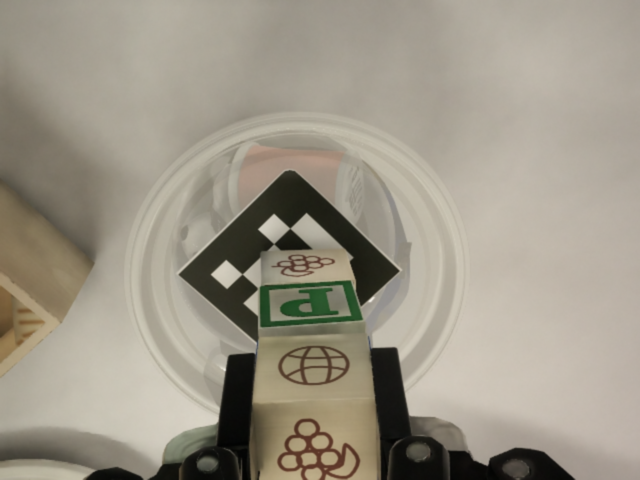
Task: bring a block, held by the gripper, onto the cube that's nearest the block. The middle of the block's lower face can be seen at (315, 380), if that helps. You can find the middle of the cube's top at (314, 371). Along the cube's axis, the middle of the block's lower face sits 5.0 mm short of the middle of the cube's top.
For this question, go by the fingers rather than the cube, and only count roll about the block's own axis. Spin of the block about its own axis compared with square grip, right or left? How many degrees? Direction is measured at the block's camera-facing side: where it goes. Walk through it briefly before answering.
Across its leading end, its midline runs from (260, 382) to (369, 378)
Square in the fingers, that would run from (261, 383) to (369, 378)
So it's rolled about 1° right
So: Right, 1 deg
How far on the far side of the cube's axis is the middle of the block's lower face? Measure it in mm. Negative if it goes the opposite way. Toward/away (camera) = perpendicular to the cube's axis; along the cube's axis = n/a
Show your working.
Leading end at (315, 380), cube at (314, 371)
Gap along the axis ≈ 5.0 mm
Pushed straight on, it lands at (313, 371)
Its miss has a component of 0.1 px to the near side
Scale that way ≈ 3.16 px/mm
Offset = 0.1 / 3.16 = 0.0 mm
So: 0.0
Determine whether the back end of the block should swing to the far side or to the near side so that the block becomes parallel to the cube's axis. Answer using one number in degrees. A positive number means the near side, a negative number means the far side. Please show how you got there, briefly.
Leading end at (315, 380)
20 mm back along its center line: (316, 426)
If it were straight, that would be at (321, 422)
The difference has a component of 4.3 px to the far side
At about 3.46 px/mm, that's 4.3 / 3.46 = 1.2 mm
Its back end leans asin(1.2 / 20) = 3° that way, so its leading end points to the near side
So: 3
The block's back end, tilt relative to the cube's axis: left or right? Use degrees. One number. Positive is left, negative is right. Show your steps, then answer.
Leading end at (315, 380)
20 mm back along its center line: (316, 426)
If it were straight, that would be at (321, 422)
The difference has a component of 5.6 px left
At about 4.04 px/mm, that's 5.6 / 4.04 = 1.4 mm
Its back end leans asin(1.4 / 20) = 4° that way, so its leading end points right
So: 4
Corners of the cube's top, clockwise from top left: (257, 327), (366, 319), (368, 413), (264, 421)
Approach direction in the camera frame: [-0.08, -0.33, 0.94]
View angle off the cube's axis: 30 deg
